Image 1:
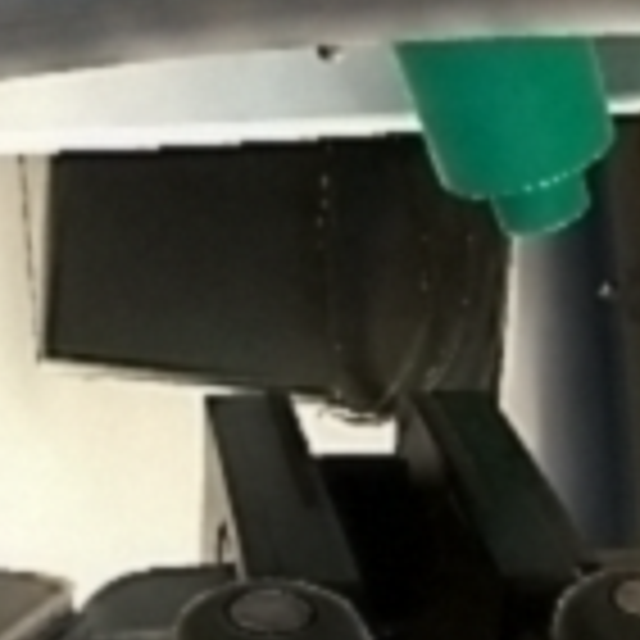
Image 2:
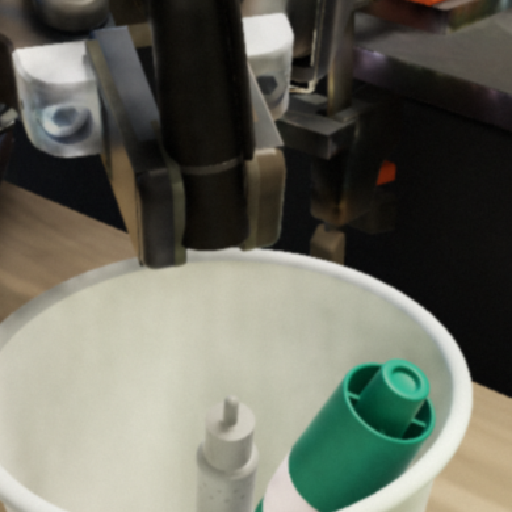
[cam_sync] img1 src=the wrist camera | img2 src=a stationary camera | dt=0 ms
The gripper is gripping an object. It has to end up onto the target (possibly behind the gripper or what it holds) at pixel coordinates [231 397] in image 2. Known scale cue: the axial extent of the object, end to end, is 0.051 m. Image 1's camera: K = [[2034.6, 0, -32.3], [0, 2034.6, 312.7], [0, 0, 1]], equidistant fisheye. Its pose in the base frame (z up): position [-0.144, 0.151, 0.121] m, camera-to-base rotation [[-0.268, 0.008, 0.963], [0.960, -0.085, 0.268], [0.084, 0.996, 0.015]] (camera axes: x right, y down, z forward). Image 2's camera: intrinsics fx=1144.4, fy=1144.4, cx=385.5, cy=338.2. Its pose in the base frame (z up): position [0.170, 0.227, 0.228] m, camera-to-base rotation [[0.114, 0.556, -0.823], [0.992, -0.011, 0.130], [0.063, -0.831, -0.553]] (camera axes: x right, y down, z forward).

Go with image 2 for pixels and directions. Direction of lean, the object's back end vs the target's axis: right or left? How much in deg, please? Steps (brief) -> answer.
Leading end at x=213, y=233
30 mm back along its center line: x=192, y=51
If it were straight, that would be at x=209, y=53
The difference has a component of 16.4 px left
At about 6.9 px/mm, that's 16.4 / 6.9 = 2.4 mm
Its back end leans asin(2.4 / 30) = 5° that way, so its leading end points right
So: Left, 5°
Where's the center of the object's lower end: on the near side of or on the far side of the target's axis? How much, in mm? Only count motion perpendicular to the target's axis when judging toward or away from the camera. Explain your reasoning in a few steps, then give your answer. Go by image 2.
Image 2: leading end at x=213, y=233, target at x=231, y=397
Image 1: leading end at x=341, y=456, target at x=334, y=61
Let g be the gap along the axis, d the offset away from image 2's camera, and s the offset to the right in image 2
s ≈ -2.6 mm
In image 2 it looks 26.4 mm out along the axis: 0.8 g + 0.6 d = 26.4
In image 1 it looks 32.2 mm out along the axis: 1.0 g - 0.08 d + 0.04 s = 32.2
Solving: g = 32.4 mm, d = 0.8 mm
So: Far side, 0.8 mm
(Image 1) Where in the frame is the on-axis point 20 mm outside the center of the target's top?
x=355, y=302
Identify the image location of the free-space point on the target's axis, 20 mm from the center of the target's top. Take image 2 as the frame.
x=230, y=301
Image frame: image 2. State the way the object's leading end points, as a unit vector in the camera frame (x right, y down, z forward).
[0.02, 0.84, 0.54]
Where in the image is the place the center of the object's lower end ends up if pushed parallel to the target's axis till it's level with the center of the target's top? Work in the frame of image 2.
x=217, y=395
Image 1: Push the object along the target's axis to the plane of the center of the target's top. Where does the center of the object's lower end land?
x=308, y=61
